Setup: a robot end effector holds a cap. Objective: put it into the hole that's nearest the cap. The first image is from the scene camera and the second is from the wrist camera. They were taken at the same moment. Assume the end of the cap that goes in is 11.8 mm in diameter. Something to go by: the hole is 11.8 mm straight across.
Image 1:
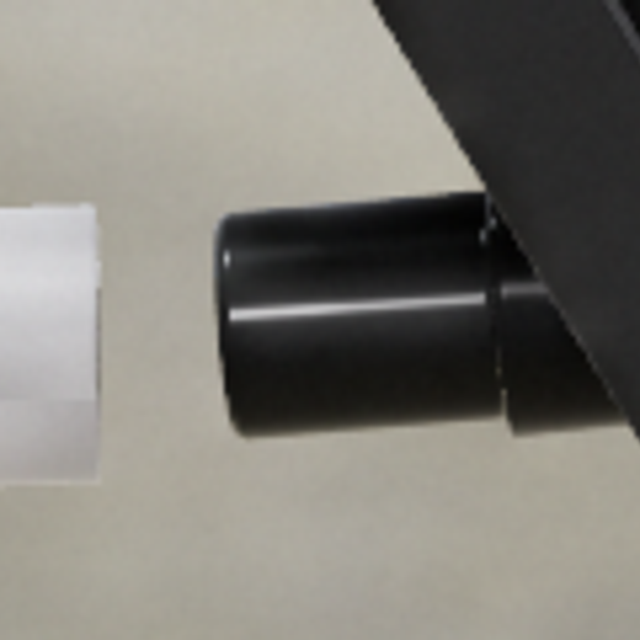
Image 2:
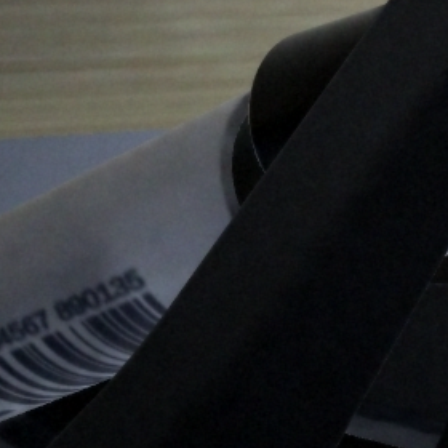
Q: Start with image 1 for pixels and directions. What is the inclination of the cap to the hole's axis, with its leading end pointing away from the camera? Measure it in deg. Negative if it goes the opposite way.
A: 5

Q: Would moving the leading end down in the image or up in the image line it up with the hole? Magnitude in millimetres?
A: 0.7 mm down

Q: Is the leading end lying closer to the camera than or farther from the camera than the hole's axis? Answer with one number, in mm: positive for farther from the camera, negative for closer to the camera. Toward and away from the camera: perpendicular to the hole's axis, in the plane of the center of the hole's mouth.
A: 4.4

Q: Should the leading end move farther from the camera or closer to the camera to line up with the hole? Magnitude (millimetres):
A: 4.4 mm closer

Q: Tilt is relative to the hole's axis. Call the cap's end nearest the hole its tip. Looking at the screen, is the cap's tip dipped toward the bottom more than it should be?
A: Yes

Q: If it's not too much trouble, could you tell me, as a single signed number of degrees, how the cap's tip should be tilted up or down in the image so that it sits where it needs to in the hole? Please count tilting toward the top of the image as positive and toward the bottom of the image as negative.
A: +4°
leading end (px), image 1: [225, 328]
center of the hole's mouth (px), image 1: [98, 344]
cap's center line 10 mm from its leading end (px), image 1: [420, 311]
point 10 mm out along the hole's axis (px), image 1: [296, 340]
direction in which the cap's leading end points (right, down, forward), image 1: [-0.98, 0.07, 0.16]
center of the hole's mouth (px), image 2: [310, 181]
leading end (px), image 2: [317, 126]
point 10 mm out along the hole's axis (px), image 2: [409, 137]
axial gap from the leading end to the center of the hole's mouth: 6.5 mm
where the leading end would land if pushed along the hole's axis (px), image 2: [255, 155]
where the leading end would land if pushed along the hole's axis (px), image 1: [99, 331]

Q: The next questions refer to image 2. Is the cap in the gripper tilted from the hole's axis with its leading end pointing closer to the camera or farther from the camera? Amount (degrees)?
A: 1 degree closer
